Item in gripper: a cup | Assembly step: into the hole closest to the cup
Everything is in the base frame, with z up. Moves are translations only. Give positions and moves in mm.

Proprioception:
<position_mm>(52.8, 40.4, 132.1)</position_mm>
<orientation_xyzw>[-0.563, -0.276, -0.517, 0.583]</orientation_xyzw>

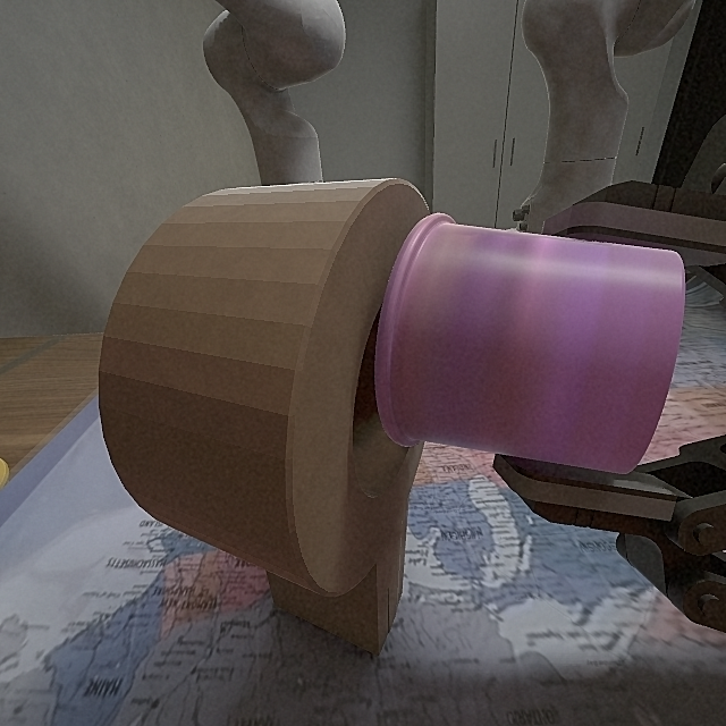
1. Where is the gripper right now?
(52.8, 40.4, 132.1)
